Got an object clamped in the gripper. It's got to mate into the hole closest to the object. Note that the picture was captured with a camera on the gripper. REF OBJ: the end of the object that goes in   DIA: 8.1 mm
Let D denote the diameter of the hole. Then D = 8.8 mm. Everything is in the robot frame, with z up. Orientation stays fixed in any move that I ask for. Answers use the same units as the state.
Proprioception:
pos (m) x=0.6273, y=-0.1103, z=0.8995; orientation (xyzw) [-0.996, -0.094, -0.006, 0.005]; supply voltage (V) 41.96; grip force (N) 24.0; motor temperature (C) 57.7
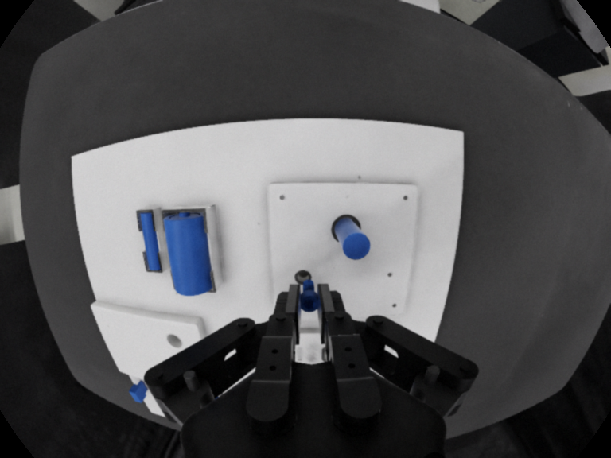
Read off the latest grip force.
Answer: 24.0 N
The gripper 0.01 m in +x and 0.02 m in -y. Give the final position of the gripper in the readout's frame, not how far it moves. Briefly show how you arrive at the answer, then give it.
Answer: Now at x=0.6273, y=-0.1103, z=0.8995
Move by x=0.0100, y=-0.0200, z=0.0000
x: 0.6273 + 0.0100 = 0.6373
y: -0.1103 - 0.0200 = -0.1303
z: 0.8995 + 0.0000 = 0.8995
Answer: x=0.6373, y=-0.1303, z=0.8995
